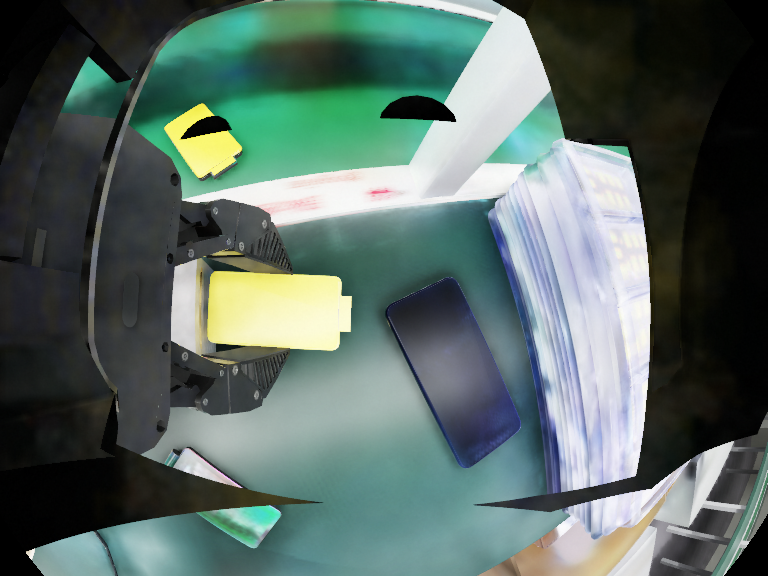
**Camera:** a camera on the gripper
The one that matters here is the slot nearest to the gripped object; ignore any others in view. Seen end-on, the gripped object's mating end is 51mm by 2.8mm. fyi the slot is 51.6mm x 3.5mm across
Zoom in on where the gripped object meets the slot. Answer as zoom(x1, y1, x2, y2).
zoom(180, 180, 410, 410)
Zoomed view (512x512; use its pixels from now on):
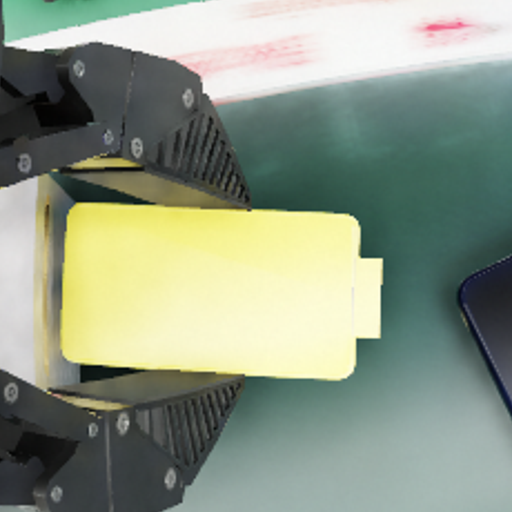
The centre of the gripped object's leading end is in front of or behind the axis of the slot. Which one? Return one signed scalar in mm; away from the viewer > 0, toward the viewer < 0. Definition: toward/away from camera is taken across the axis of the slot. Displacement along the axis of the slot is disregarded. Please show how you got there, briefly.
Leading end at [62, 281], slot at [45, 282]
Gap along the axis ≈ 5.0 mm
Pushed straight in, it lands at [48, 282]
Its miss has a component of 3.7 px away from the viewer
Scale that way ≈ 1.0 px/mm
Offset = 3.7 / 1.0 = 3.7 mm
So: 3.7
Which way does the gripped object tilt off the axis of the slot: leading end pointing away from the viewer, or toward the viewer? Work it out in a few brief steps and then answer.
If it were straight, the gripped object would be seen about 72° from end-on
It's seen about 66° from end-on
Its tail end leans 72 - 66 = 6° toward the viewer, so its leading end points away from the viewer
So: Away
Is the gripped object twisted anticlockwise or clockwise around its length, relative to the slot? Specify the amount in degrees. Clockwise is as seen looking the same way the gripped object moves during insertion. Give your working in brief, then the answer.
Across its leading end, its midline runs from [60, 356] to [68, 207]
Matched to the slot, that would run from [56, 356] to [72, 209]
So it's rolled about 9° anticlockwise
So: Anticlockwise, 9 degrees
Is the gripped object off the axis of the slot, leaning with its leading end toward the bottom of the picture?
No
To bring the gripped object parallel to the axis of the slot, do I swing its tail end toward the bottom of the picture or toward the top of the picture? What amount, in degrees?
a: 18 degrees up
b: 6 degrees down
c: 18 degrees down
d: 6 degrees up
d
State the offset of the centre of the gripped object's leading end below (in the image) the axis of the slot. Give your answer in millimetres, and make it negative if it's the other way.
-0.1
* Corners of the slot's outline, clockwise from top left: [45, 202], [49, 205], [48, 365], [44, 365]
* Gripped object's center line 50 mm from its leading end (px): [210, 290]
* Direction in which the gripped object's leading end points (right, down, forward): [-0.99, -0.05, -0.15]
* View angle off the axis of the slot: 70 degrees
